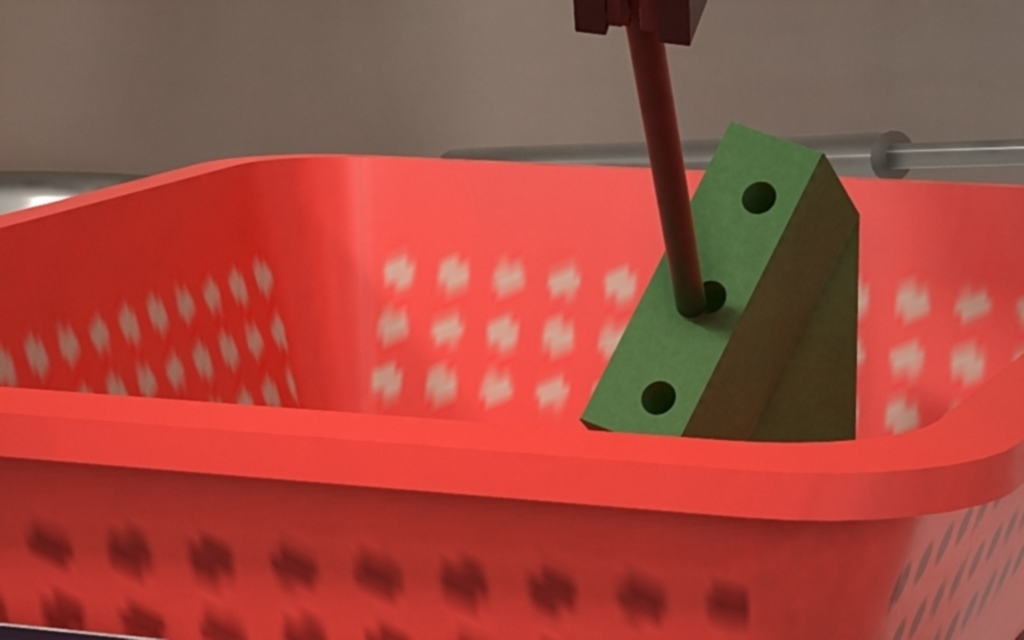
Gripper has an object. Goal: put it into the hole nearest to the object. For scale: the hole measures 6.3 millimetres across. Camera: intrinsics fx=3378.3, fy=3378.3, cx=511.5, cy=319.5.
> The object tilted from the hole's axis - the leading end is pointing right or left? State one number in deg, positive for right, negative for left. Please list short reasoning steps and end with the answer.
Leading end at (691, 305)
50 mm back along its center line: (669, 177)
If it were straight, that would be at (606, 189)
The difference has a component of 61.5 px right
At about 5.95 px/mm, that's 61.5 / 5.95 = 10.3 mm
Its back end leans asin(10.3 / 50) = 12° that way, so its leading end points left
So: -12
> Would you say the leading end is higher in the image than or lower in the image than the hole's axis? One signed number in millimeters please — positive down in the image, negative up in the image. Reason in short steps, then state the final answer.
Leading end at (691, 305), hole at (709, 297)
Gap along the axis ≈ 0.7 mm
Pushed straight in, it lands at (692, 306)
Its miss has a component of 7.0 px down in the image
Scale that way ≈ 5.21 px/mm
Offset = 7.0 / 5.21 = 1.3 mm
So: 1.3
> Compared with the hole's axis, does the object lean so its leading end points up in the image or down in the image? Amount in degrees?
down, 1°
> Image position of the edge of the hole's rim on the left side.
(691, 299)
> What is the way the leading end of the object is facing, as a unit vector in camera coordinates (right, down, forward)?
[0.12, 0.41, 0.90]
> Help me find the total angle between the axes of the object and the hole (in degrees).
12°
